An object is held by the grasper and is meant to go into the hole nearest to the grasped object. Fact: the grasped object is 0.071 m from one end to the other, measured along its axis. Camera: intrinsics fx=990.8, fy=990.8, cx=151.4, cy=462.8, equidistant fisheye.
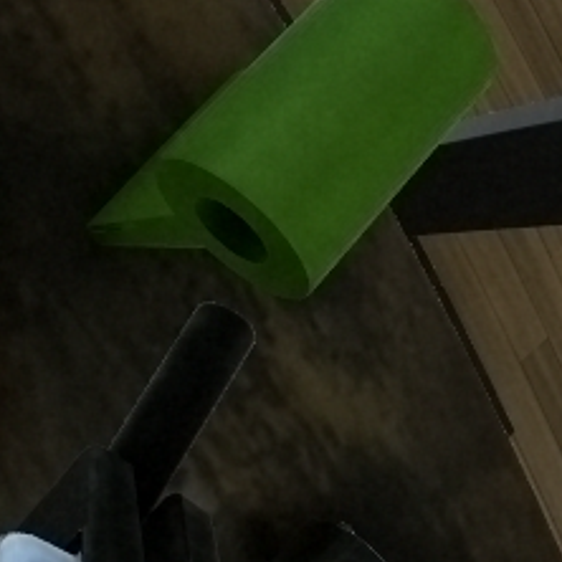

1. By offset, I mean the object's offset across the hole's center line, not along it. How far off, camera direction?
4 mm too close to the camera.

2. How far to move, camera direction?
4 mm away from the camera.

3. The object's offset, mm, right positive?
9 mm

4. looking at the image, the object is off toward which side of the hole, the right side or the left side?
the right side

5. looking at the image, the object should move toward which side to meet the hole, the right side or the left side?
the left side

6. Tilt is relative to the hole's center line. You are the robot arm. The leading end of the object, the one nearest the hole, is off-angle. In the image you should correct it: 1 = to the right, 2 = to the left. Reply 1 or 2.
1

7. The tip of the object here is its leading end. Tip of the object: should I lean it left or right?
Right.
